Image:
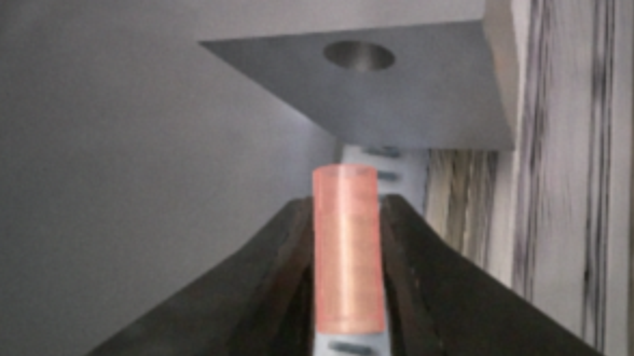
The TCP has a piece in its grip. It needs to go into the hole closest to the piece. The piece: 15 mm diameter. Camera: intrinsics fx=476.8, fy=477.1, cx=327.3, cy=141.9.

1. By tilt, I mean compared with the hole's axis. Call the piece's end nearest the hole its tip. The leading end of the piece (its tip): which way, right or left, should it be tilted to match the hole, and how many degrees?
Right, 9°
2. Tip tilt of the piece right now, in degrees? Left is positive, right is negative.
+9°
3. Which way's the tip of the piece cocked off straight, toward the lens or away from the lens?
Away
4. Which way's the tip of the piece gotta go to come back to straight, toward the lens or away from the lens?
Toward
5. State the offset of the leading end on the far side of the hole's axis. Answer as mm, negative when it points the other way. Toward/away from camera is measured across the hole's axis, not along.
-2.2
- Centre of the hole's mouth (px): [359, 56]
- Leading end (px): [344, 171]
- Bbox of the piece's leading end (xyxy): [313, 163, 376, 178]
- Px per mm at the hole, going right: 3.9
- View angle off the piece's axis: 77°
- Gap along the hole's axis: 30.1 mm
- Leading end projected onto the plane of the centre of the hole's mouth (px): [359, 53]
